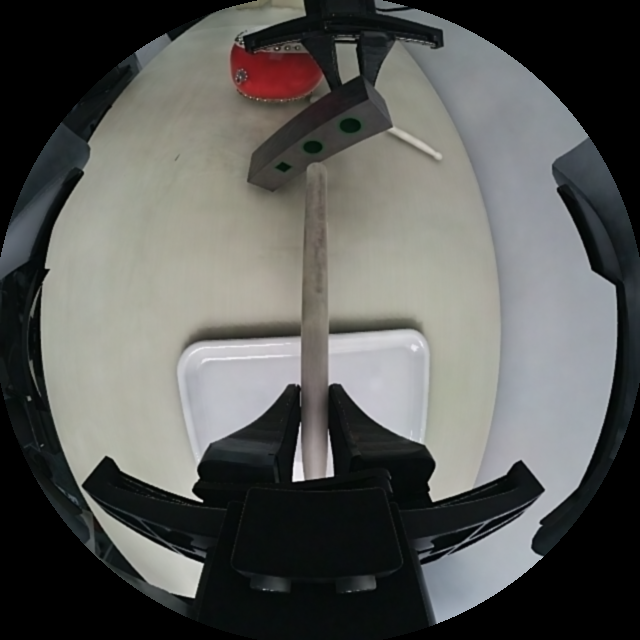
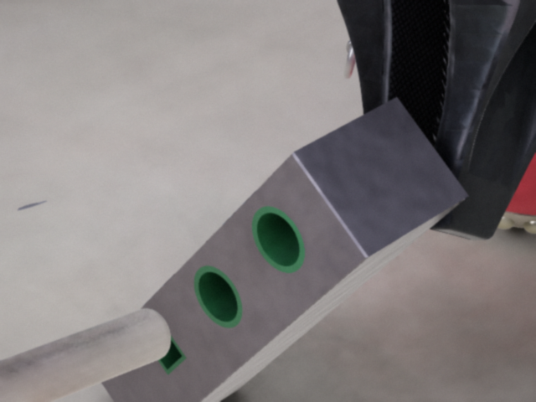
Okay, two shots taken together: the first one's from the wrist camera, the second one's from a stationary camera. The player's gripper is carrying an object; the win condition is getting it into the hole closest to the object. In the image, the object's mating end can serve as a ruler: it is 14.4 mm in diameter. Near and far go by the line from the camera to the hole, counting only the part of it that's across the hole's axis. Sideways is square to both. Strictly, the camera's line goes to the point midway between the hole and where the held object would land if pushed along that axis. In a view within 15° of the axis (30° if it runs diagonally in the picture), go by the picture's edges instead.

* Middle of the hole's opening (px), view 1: (312, 147)
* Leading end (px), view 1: (316, 167)
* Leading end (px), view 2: (157, 331)
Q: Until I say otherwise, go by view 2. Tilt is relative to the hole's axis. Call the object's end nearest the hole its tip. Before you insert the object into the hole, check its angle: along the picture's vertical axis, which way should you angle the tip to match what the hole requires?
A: Up
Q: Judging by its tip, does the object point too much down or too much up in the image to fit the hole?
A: down
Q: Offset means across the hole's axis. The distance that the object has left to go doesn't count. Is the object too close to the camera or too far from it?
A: Too close
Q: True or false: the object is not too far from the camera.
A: True
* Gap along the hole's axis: 25.9 mm
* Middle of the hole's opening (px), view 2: (217, 297)
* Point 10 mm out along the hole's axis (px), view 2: (192, 311)
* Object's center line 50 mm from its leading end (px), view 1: (315, 218)
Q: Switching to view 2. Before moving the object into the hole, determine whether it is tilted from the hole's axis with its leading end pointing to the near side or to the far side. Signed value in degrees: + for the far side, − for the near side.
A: 5
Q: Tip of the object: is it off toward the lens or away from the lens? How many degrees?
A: Away from the lens, 5°
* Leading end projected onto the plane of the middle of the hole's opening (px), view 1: (316, 145)
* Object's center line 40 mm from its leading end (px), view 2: (40, 375)
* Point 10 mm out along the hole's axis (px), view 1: (312, 155)
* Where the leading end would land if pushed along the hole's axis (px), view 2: (224, 292)
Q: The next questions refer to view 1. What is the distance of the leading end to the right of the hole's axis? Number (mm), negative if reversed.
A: 3.0
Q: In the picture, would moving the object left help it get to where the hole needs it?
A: Yes
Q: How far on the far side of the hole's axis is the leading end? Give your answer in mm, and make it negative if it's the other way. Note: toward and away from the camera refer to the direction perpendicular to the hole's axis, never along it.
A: -2.6
